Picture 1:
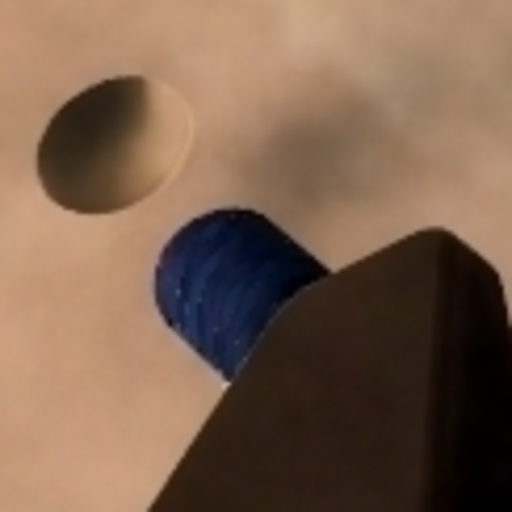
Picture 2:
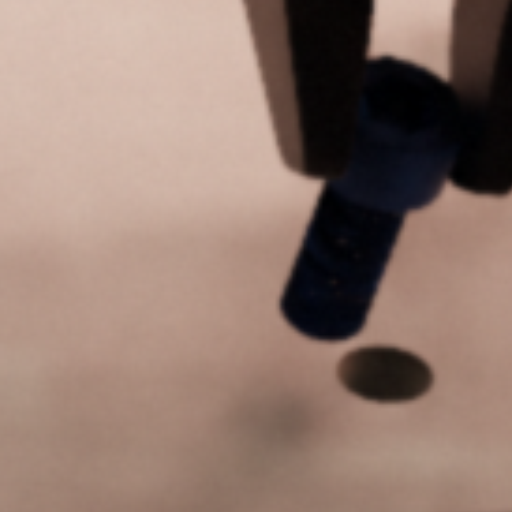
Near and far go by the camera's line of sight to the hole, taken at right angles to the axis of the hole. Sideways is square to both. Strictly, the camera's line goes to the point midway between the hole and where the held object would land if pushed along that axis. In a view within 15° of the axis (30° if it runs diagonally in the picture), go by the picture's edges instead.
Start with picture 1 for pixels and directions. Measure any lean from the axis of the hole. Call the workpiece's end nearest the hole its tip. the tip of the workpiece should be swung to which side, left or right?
right
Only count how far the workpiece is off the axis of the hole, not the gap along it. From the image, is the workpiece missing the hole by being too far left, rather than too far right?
No
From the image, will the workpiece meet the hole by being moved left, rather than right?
Yes
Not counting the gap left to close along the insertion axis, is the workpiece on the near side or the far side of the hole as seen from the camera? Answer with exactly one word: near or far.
far
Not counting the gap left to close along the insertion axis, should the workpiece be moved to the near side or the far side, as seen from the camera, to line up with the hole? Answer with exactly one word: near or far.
near
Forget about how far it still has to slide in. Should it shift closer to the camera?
Yes
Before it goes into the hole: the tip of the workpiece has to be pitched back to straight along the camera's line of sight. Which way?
Toward the lens
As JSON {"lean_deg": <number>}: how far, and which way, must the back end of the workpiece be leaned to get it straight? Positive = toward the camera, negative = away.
{"lean_deg": -11.4}
